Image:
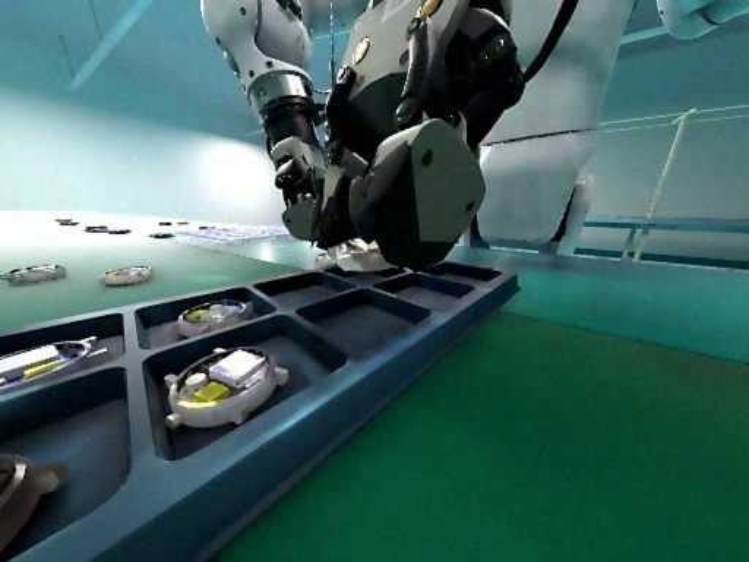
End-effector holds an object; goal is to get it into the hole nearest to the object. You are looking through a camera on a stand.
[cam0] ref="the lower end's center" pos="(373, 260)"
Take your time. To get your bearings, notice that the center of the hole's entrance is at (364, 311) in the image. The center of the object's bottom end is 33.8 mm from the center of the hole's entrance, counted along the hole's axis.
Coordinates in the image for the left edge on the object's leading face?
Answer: (339, 264)

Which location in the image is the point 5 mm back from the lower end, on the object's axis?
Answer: (372, 251)

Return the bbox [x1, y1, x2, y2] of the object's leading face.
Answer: [339, 250, 407, 273]

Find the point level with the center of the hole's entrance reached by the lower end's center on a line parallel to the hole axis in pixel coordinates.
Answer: (372, 318)

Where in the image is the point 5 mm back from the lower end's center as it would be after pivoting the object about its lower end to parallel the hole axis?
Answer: (373, 251)

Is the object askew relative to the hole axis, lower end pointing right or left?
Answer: Right

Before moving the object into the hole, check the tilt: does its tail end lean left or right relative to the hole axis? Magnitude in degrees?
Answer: Left, 6.6 degrees

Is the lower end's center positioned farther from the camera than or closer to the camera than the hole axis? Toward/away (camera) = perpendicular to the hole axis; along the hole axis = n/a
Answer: Closer

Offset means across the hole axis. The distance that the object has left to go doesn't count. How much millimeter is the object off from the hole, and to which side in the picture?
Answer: 5 mm to the right

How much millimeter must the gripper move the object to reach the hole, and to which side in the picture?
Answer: 5 mm to the left

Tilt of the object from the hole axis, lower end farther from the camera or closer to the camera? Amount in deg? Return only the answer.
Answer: Farther, 5.5 degrees

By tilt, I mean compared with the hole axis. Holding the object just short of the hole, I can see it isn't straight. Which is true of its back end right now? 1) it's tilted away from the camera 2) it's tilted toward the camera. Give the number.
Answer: 2

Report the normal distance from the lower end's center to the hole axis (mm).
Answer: 11 mm
